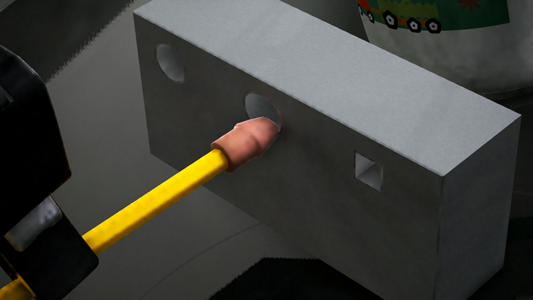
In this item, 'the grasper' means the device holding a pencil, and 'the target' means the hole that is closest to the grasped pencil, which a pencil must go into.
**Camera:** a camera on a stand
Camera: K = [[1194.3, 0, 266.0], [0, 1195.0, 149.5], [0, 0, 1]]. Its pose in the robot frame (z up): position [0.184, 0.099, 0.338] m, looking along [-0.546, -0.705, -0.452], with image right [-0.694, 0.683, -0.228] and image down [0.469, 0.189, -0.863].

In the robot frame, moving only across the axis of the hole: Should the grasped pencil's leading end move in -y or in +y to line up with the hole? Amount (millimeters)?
-y, 7 mm
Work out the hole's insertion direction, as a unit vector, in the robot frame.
[-1.00, 0.00, 0.00]
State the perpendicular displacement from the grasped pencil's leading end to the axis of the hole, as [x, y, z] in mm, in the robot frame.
[0.0, -6.6, 1.5]
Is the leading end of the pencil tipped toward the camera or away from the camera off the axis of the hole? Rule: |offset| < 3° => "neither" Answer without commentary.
toward
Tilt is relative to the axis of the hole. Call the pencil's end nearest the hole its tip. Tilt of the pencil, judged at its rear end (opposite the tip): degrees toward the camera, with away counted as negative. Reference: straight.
-7°
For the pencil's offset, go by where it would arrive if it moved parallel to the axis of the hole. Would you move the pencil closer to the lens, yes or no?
No
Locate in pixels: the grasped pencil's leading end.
(272, 124)
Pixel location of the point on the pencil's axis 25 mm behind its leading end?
(215, 162)
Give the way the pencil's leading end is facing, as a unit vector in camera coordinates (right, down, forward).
[0.75, -0.50, 0.44]
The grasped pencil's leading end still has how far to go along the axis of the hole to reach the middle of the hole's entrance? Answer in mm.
3 mm
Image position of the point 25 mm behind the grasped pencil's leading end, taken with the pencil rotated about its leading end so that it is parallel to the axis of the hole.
(218, 160)
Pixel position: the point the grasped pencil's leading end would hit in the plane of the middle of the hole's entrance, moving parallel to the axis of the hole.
(277, 121)
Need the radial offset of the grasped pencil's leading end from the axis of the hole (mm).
7 mm
